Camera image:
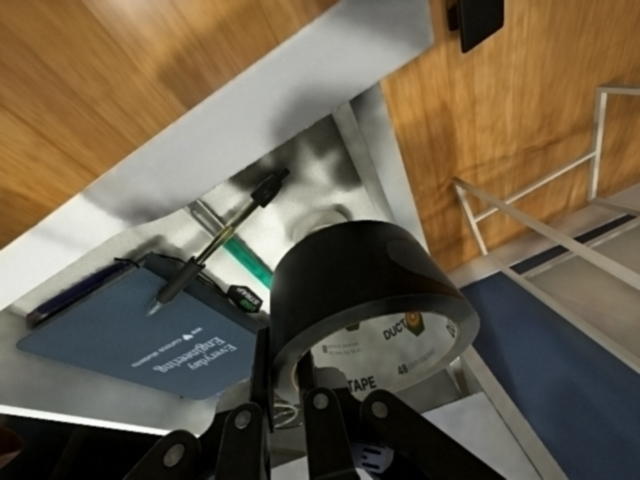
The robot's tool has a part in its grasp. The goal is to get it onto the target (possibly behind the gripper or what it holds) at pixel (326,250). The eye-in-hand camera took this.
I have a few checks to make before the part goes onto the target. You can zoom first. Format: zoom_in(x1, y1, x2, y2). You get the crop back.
zoom_in(210, 130, 480, 400)
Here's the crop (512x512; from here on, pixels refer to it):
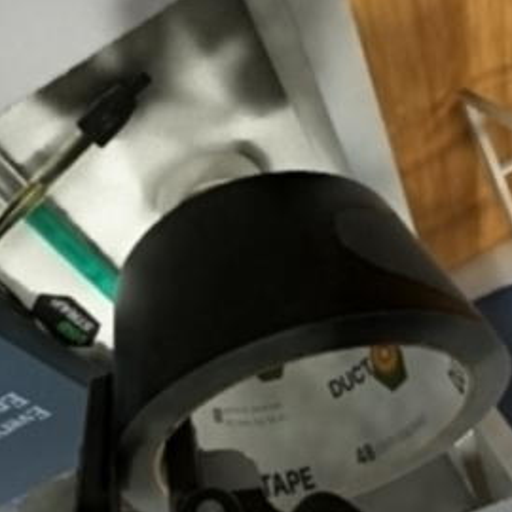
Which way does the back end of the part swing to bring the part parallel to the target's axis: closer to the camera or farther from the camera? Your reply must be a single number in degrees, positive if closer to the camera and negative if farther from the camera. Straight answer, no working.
0
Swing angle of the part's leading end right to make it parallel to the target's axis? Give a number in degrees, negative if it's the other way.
-1
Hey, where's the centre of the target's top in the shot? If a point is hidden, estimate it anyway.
x=221, y=228
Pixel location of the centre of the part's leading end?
x=262, y=290
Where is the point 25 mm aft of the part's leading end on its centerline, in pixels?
x=286, y=356
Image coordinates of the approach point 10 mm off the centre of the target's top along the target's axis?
x=227, y=245
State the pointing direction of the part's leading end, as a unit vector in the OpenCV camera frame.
[-0.17, -0.62, 0.77]
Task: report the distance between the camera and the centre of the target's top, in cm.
17.8 cm
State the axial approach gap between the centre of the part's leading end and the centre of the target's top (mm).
39.1
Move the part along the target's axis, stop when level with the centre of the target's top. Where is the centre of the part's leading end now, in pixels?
x=235, y=217
